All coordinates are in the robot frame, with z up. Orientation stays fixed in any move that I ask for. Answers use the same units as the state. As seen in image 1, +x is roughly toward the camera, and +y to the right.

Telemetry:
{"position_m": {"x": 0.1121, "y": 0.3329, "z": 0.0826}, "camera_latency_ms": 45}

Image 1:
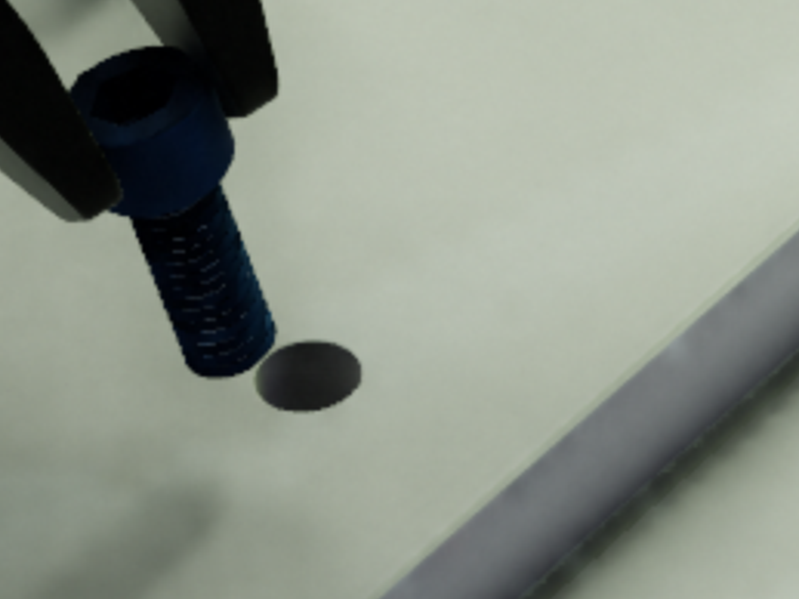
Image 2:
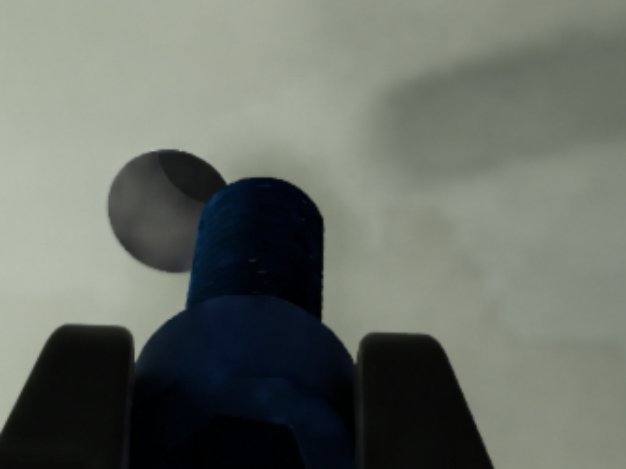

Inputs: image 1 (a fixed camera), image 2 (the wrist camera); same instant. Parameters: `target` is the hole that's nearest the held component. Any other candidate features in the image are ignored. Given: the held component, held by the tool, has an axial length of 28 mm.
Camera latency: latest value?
45 ms

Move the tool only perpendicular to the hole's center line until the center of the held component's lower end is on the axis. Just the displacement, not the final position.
{"x": -0.0070, "y": 0.0052, "z": 0.0000}
